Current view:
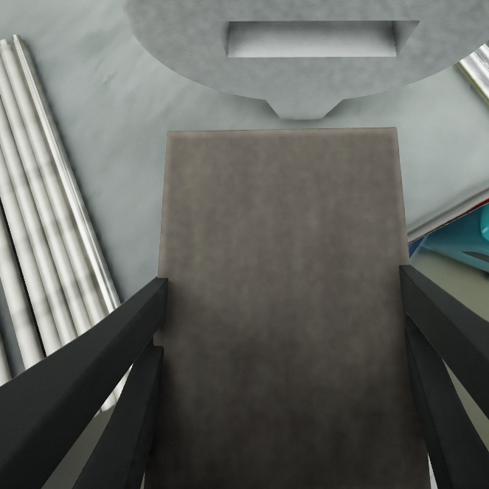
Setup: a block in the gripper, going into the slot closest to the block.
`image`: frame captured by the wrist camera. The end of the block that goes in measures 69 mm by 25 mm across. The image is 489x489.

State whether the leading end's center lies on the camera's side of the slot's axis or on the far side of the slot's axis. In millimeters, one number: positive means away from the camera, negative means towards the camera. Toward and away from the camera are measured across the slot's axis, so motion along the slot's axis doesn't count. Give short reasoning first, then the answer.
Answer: Leading end at [282, 135], slot at [314, 40]
Gap along the axis ≈ 37.1 mm
Pushed straight in, it lands at [281, 38]
Its miss has a component of 3.6 px towards the camera
Scale that way ≈ 1.41 px/mm
Offset = 3.6 / 1.41 = 2.6 mm
Answer: -2.6
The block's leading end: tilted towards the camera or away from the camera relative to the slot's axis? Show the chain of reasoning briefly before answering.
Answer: Leading end at [282, 135]
50 mm back along its center line: [284, 300]
If it were straight, that would be at [283, 305]
The difference has a component of 3.6 px away from the camera
At about 0.72 px/mm, that's 3.6 / 0.72 = 5.0 mm
Its rear end leans asin(5.0 / 50) = 6° that way, so its leading end points towards the camera
Answer: Towards
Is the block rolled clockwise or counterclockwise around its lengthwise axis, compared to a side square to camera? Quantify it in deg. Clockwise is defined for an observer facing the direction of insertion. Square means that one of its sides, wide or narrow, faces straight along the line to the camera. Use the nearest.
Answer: 1° counterclockwise
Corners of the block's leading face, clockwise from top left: [165, 130], [397, 126], [376, 139], [189, 142]
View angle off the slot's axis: 59°
